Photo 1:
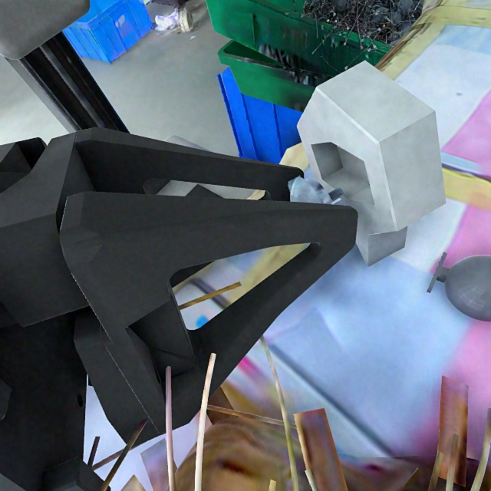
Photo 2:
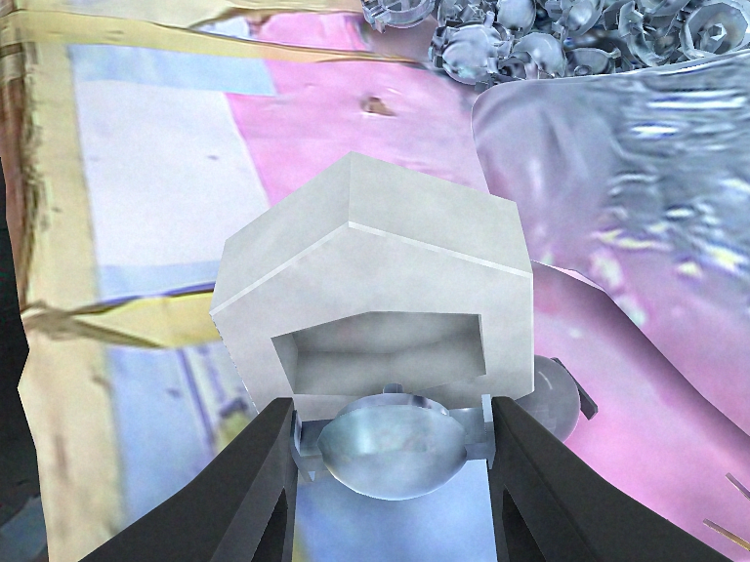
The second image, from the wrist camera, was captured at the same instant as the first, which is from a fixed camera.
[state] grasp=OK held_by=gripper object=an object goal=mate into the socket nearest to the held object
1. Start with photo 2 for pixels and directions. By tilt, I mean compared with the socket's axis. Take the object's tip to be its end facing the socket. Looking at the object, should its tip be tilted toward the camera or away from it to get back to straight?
away
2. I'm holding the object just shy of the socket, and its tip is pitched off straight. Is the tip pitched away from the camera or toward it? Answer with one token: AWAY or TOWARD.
TOWARD
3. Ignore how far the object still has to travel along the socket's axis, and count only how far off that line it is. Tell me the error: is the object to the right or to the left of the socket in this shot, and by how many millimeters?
To the right, 1.9 millimeters
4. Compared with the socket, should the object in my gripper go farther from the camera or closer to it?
It should go closer to the camera.
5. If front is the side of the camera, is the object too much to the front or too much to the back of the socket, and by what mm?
Too much to the back, 6.3 mm.
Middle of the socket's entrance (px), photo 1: (339, 171)
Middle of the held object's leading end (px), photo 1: (341, 191)
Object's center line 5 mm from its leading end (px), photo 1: (329, 198)
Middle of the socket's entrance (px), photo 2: (381, 356)
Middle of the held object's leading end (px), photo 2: (393, 388)
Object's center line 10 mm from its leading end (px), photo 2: (394, 440)
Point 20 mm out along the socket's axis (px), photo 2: (382, 462)
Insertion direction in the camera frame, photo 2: [0.00, -0.70, 0.72]
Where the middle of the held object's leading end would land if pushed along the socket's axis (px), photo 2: (393, 379)
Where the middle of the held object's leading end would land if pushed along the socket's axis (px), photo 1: (345, 188)
